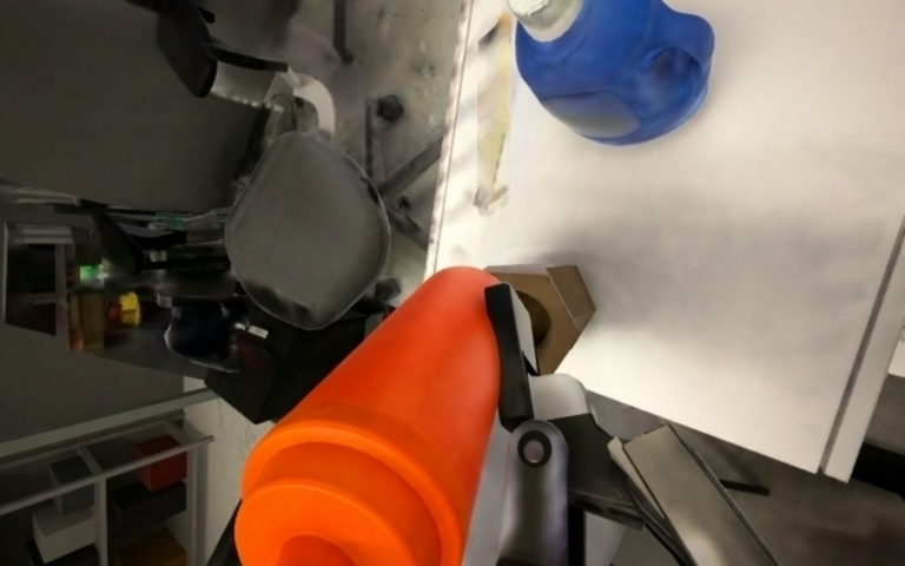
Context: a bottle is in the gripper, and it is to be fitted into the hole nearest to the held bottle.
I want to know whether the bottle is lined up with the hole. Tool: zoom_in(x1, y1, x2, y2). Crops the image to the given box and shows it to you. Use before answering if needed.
zoom_in(190, 76, 680, 566)
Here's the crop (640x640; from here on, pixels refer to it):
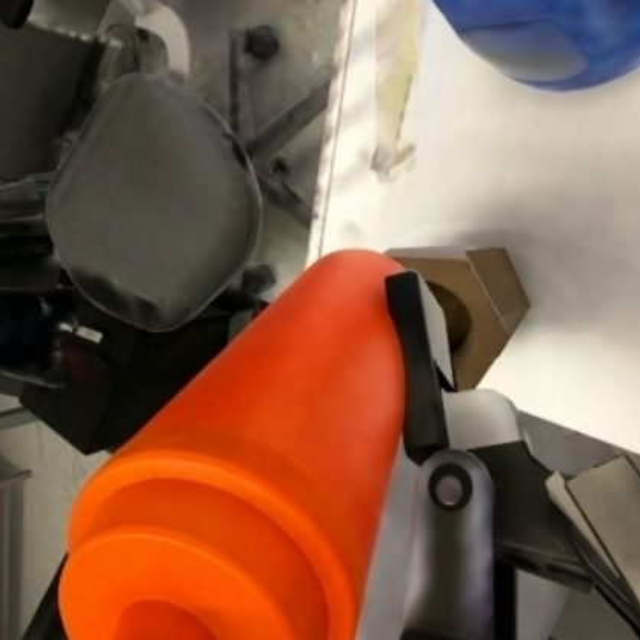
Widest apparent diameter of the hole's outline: 110 px
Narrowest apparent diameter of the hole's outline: 105 px
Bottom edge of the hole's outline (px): (417, 386)
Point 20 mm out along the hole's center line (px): (414, 348)
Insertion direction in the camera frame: [0.20, -0.11, 0.97]
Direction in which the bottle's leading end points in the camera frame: [0.23, -0.28, 0.93]
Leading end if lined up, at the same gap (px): (406, 375)
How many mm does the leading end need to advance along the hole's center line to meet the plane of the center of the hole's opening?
Hard to tell when looking along the axis: about 44 to 64 mm. A look from the side would help.
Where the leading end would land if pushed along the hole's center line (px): (383, 286)
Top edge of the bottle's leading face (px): (357, 246)
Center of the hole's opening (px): (418, 334)
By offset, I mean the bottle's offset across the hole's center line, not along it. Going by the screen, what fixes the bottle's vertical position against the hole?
Bring it lower
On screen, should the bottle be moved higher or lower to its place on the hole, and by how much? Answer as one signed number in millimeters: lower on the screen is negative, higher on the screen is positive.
-16.3 mm
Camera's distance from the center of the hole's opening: 18.9 cm
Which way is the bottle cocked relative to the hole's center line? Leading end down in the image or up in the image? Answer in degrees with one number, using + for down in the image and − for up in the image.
-10
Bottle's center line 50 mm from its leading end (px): (301, 414)
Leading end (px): (359, 311)
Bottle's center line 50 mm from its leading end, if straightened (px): (308, 367)
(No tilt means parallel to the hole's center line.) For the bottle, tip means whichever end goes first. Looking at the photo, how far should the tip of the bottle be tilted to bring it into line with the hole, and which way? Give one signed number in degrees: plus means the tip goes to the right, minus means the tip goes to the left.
-2°
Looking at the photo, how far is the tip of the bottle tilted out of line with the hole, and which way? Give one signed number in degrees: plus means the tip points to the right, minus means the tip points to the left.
2°
